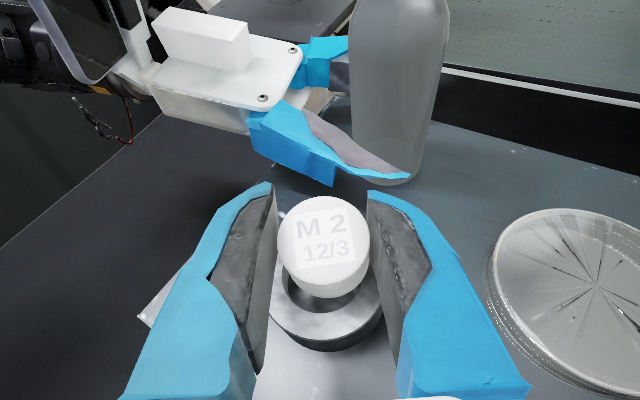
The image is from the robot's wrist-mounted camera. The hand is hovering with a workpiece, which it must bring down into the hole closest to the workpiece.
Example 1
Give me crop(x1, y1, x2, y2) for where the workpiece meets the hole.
crop(250, 180, 410, 340)
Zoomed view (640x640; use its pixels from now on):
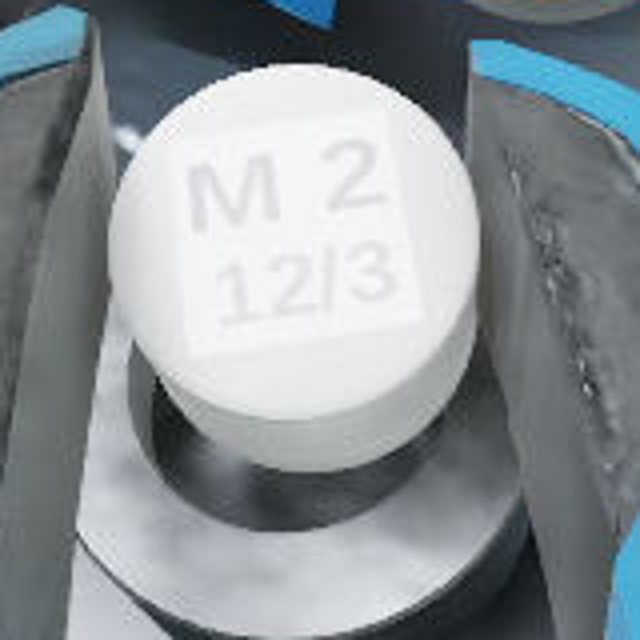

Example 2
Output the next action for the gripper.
Swing the workpiece's top 9° away from the viewer, pivoting on its lower end. Shift the workpiece 5 mm to the left and 2 mm toward the viewer. Then slide it straight in.

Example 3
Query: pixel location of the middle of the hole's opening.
(287, 363)

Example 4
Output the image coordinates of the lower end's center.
(310, 300)

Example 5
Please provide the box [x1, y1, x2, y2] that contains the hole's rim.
[126, 218, 453, 532]

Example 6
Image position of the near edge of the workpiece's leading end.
(358, 464)

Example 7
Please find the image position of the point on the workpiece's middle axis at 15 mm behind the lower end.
(300, 263)

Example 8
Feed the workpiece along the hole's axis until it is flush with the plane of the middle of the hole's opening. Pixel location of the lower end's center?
(320, 341)

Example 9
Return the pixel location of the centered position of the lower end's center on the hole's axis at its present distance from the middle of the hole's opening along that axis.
(274, 323)
